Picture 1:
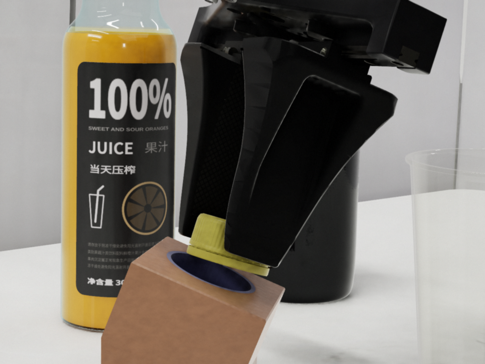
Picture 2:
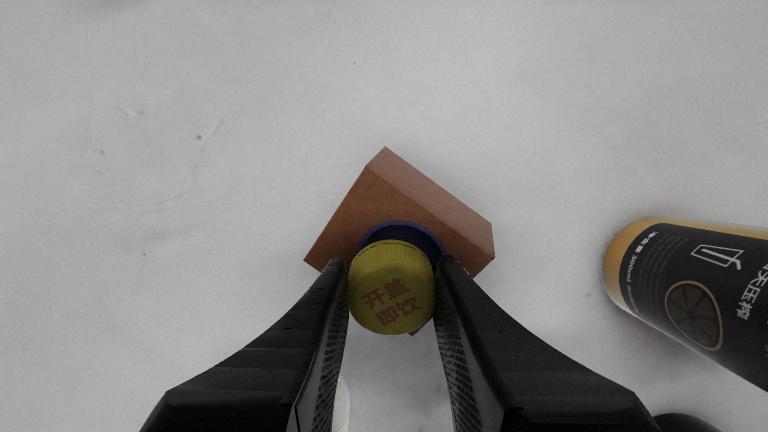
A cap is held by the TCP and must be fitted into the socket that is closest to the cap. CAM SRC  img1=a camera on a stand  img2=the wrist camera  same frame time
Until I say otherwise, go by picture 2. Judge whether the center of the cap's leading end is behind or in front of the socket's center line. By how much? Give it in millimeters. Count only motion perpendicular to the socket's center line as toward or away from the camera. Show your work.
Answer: Picture 2: leading end at (390, 276), socket at (401, 262)
Picture 1: leading end at (226, 264), socket at (211, 271)
Let g be the gap along the axis, d the offset away from picture 2's camera, and s the offset to the right in picture 2
s ≈ -2.1 mm
In picture 2 it looks 6.0 mm out along the axis: 0.54 g + 0.84 d + 0.01 s = 6.0
In picture 1 it looks 4.6 mm out along the axis: 0.97 g + 0.05 d + 0.24 s = 4.6
Solving: g = 5.1 mm, d = 3.9 mm
Final answer: behind, 3.9 mm
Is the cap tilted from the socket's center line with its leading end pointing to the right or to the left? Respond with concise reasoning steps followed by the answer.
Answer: Leading end at (390, 276)
10 mm back along its center line: (391, 292)
If it were straight, that would be at (384, 292)
The difference has a component of 6.2 px to the right
At about 2.93 px/mm, that's 6.2 / 2.93 = 2.1 mm
Its rear end leans asin(2.1 / 10) = 12° that way, so its leading end points to the left
Final answer: left
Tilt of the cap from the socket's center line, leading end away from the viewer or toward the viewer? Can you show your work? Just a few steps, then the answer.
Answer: Leading end at (390, 276)
10 mm back along its center line: (391, 292)
If it were straight, that would be at (384, 292)
The difference has a component of 1.5 px toward the viewer
At about 2.35 px/mm, that's 1.5 / 2.35 = 0.6 mm
Its rear end leans asin(0.6 / 10) = 3° that way, so its leading end points away from the viewer
Final answer: away
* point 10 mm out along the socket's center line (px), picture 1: (221, 246)
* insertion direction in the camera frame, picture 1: [-0.38, 0.91, 0.16]
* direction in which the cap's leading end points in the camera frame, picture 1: [-0.28, 0.96, -0.03]
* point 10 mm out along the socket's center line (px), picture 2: (396, 277)
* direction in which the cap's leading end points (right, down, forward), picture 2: [0.00, -0.40, 0.92]
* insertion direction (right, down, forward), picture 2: [0.22, -0.40, 0.89]
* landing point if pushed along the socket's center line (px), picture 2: (393, 268)
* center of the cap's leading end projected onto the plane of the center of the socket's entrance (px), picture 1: (221, 276)
